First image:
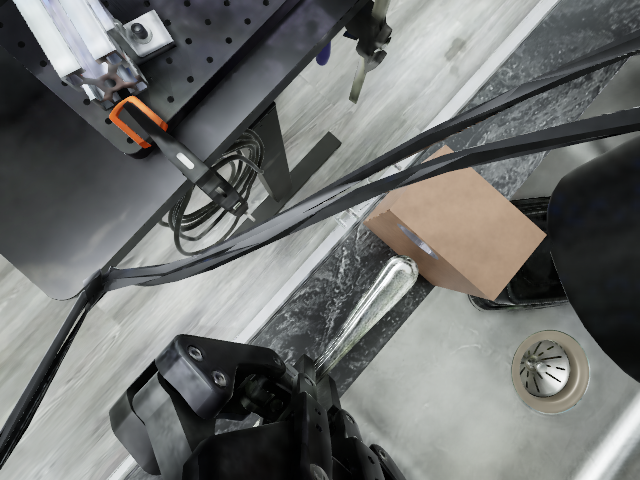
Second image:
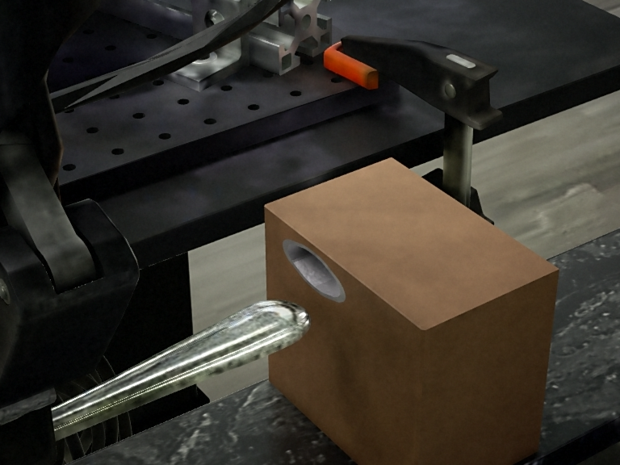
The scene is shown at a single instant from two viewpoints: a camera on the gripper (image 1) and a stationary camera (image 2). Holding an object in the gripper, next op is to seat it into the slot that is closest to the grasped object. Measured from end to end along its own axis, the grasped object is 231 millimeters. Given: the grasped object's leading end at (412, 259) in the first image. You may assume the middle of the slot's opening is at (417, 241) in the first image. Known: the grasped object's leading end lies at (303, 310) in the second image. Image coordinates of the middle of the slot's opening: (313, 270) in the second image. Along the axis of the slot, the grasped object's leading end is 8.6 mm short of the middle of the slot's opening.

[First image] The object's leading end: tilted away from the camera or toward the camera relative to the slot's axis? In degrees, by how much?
toward, 1°
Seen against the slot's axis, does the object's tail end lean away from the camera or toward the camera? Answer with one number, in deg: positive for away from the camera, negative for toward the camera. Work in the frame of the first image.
1
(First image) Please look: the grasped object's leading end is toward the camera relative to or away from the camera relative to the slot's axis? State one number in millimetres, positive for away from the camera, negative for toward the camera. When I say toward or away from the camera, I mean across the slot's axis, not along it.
9
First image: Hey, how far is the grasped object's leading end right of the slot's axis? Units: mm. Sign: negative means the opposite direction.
5
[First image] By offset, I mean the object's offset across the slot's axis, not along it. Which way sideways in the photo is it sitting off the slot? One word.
right
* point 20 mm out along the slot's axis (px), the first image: (396, 266)
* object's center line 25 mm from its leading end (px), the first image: (386, 289)
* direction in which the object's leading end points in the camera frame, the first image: [0.66, -0.75, 0.04]
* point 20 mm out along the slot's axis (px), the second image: (258, 292)
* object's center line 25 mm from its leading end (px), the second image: (234, 341)
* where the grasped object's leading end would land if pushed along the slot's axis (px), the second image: (326, 300)
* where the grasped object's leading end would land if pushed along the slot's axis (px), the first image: (421, 249)
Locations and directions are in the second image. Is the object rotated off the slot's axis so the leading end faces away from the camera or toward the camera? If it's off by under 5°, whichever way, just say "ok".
ok
